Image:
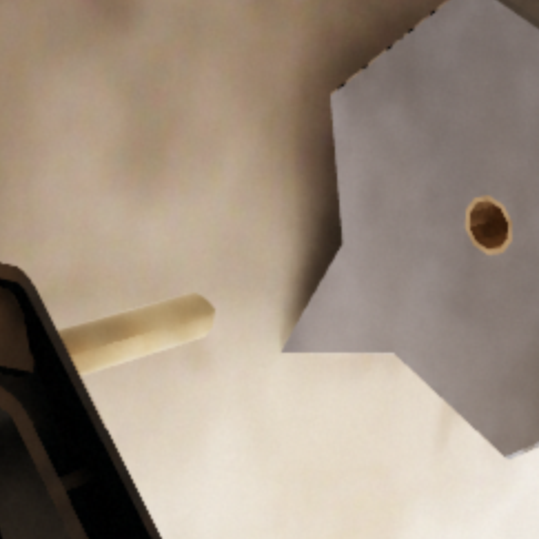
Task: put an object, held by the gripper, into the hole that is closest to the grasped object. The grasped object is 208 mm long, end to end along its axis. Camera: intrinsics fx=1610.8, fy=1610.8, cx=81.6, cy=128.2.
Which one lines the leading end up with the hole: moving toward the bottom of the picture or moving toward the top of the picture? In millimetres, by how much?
up, 0.1 mm

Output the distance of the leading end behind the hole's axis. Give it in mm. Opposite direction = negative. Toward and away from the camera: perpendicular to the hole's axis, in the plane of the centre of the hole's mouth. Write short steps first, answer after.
Leading end at x=215, y=309, hole at x=488, y=225
Gap along the axis ≈ 30.6 mm
Pushed straight in, it lands at x=458, y=235
Its miss has a component of 31.7 px away from the viewer
Scale that way ≈ 7.78 px/mm
Offset = 31.7 / 7.78 = 4.1 mm
Final answer: 4.1

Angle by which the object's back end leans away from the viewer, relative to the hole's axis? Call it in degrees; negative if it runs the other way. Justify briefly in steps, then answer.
If it were straight, the object would be seen about 53° from end-on
It's seen about 38° from end-on
Its back end leans 53 - 38 = 15° toward the viewer, so its leading end points away from the viewer
Final answer: -15

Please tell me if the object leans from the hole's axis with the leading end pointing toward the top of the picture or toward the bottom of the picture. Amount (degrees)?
0 degrees

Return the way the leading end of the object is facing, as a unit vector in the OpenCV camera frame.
[0.65, -0.09, 0.75]

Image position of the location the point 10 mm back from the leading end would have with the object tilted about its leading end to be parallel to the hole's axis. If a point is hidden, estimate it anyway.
x=122, y=337

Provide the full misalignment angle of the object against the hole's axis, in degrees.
15 degrees
